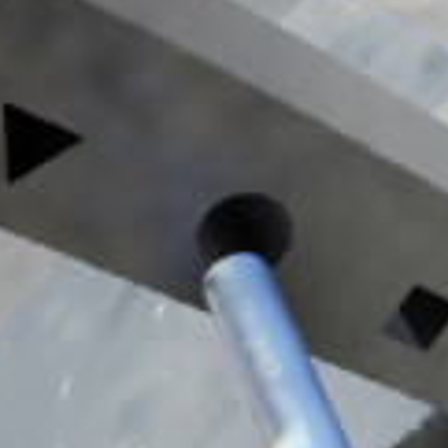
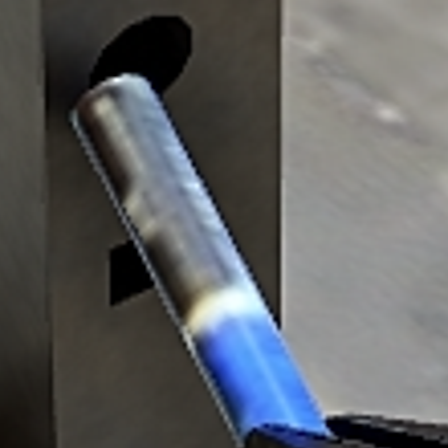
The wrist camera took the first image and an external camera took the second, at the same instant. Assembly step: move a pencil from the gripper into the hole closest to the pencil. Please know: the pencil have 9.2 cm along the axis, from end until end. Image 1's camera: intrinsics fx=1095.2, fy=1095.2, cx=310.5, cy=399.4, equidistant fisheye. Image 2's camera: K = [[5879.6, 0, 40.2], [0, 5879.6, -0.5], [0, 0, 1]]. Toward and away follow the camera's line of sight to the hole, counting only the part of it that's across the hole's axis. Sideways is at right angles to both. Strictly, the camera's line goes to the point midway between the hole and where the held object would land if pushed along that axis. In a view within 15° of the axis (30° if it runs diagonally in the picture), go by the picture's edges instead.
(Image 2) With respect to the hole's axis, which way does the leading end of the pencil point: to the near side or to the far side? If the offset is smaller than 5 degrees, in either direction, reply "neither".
near side
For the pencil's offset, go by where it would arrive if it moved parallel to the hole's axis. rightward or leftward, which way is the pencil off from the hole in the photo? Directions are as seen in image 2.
leftward
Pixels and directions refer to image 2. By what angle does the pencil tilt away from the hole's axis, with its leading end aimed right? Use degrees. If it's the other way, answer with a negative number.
13
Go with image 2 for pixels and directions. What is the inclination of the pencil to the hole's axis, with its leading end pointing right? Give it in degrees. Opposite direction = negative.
13
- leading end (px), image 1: x=235, y=278
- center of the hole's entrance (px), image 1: x=244, y=237
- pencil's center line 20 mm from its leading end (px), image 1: x=289, y=403
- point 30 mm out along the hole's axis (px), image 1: x=312, y=385
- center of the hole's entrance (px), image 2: x=141, y=64
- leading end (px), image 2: x=110, y=101
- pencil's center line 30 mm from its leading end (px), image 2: x=237, y=345
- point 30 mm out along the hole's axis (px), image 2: x=312, y=250
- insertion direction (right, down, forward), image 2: [-0.53, -0.59, 0.61]
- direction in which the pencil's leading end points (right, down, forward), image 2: [-0.40, -0.77, 0.50]
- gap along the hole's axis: 1.7 mm
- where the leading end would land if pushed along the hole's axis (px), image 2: x=101, y=91
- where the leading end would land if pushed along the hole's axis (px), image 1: x=232, y=271
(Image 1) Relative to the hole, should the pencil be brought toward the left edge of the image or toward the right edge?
It should be brought toward the right edge.
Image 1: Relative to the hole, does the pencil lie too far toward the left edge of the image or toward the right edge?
It lies too far toward the left edge.
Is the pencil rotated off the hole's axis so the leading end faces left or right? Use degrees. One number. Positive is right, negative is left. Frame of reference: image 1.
0
